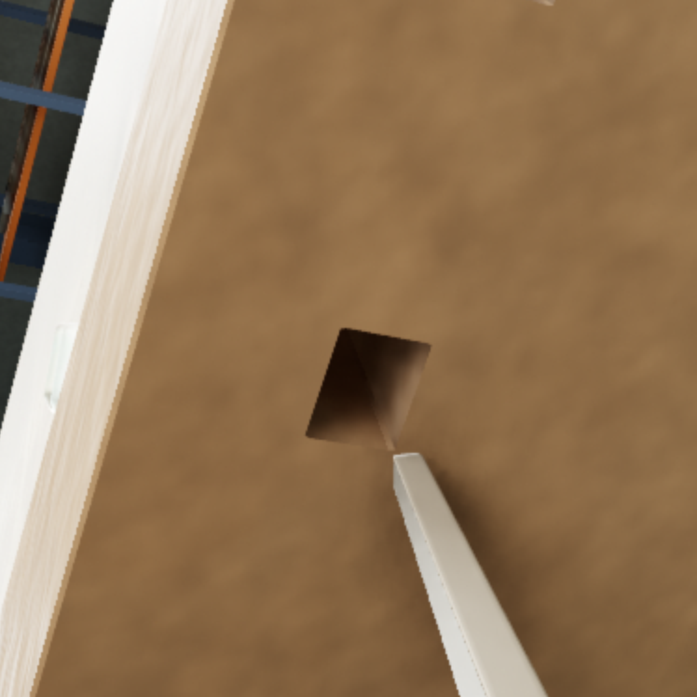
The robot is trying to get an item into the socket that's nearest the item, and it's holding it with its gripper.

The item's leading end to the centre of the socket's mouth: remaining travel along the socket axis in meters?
0.001 m

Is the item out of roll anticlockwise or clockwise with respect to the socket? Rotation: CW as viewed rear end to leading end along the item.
anticlockwise

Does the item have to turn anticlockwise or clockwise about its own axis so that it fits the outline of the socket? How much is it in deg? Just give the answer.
17° clockwise

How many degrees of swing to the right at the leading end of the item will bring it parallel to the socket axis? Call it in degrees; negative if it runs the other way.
0

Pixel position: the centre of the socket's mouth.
(368,390)

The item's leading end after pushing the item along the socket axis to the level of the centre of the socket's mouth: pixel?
(404,460)

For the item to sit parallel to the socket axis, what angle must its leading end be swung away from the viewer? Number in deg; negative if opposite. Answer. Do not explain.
-1

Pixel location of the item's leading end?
(405,464)

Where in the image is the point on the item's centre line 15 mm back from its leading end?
(451,576)

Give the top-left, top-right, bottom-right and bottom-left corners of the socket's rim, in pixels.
(341,327), (432,344), (394,451), (304,437)

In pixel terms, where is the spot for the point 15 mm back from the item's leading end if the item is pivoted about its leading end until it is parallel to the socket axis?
(450,577)

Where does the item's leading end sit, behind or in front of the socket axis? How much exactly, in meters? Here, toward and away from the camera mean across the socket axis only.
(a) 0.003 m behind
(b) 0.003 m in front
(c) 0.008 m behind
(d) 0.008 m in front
c

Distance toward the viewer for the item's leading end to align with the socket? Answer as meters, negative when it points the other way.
0.008

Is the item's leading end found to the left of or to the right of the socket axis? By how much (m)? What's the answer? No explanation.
0.001 m right
